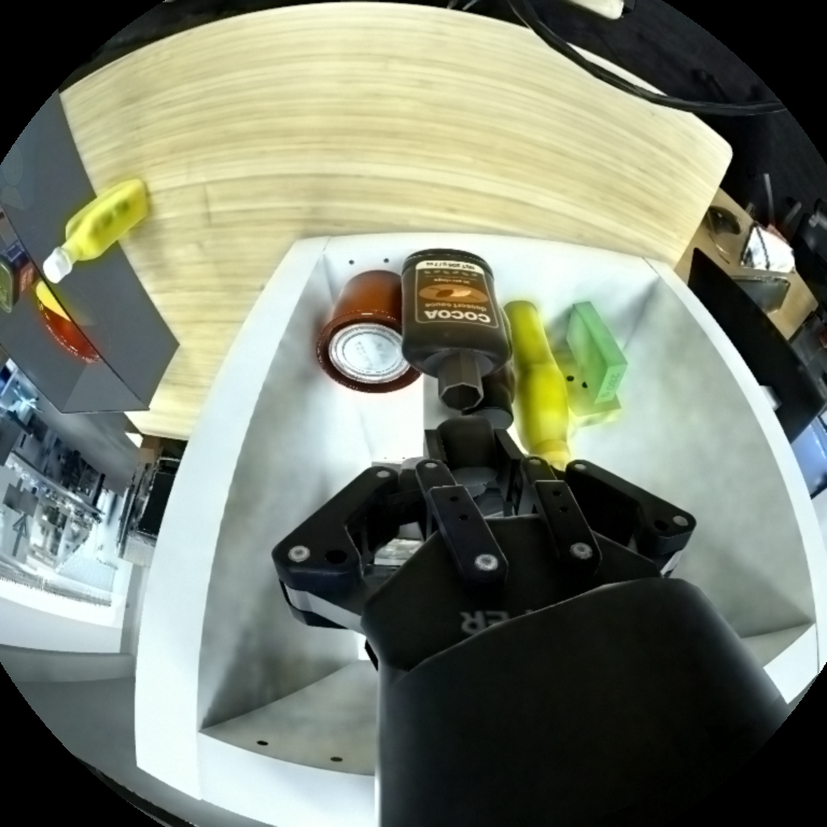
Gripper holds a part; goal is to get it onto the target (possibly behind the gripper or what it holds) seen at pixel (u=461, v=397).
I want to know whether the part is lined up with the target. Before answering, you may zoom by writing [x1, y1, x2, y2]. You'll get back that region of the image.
[400, 370, 570, 540]
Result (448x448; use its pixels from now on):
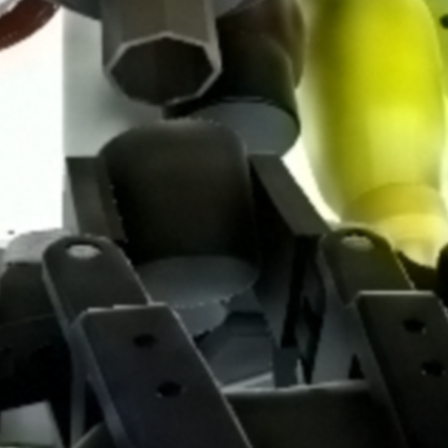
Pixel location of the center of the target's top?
[162, 71]
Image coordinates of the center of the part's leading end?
[170, 157]
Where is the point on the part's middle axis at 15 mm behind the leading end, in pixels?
[177, 227]
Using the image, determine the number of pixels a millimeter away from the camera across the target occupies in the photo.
2.9
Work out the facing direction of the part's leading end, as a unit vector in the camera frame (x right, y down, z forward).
[-0.02, -0.85, 0.52]
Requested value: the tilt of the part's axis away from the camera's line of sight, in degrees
62.0
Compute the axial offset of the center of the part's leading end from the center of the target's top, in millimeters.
21
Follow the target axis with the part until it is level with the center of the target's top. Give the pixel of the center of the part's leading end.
[162, 71]
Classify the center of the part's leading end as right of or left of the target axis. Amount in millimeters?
0 mm
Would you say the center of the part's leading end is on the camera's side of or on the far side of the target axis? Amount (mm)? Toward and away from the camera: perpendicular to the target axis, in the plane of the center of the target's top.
0 mm
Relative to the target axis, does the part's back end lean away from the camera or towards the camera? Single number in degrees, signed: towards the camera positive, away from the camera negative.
-4.5
